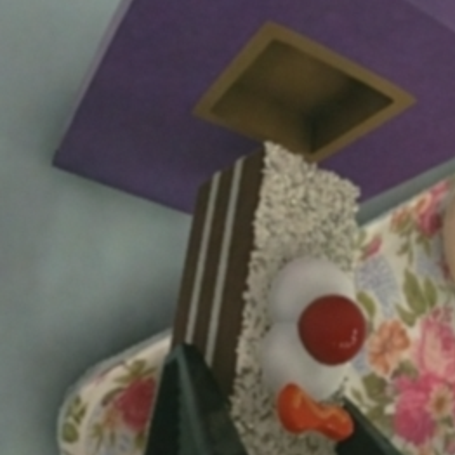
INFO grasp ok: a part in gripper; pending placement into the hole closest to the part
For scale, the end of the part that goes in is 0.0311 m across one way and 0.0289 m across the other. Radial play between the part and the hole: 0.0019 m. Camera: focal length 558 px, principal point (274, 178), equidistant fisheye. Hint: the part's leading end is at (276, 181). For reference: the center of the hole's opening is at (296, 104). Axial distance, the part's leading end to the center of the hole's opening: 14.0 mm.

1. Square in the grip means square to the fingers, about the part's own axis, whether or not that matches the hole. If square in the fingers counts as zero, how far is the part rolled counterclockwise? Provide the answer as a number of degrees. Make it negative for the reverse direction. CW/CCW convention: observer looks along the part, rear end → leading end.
-7

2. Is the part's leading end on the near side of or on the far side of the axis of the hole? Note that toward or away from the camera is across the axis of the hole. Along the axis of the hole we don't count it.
far side

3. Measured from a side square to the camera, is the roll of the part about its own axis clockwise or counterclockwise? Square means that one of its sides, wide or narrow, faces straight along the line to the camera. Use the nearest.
clockwise

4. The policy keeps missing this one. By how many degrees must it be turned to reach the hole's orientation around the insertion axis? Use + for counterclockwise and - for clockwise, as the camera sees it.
7°

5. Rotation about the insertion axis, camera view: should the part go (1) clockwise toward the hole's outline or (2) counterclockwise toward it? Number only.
2

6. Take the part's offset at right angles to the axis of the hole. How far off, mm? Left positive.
2.2 mm

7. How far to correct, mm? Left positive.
-2.2 mm

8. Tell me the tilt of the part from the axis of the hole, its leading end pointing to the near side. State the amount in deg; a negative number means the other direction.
-1

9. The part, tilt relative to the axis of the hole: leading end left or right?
left

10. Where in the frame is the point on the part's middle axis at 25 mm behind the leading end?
(265, 278)

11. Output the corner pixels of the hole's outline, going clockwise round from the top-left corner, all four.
(275, 36), (398, 99), (312, 155), (204, 110)

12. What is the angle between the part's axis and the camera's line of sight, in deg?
63 degrees

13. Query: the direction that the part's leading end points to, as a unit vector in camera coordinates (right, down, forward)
[0.10, -0.88, 0.46]

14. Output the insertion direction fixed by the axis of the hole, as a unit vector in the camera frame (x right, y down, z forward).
[0.13, -0.88, 0.45]

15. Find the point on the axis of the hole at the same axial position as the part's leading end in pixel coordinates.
(289, 155)

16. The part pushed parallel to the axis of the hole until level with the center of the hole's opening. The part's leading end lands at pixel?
(283, 133)
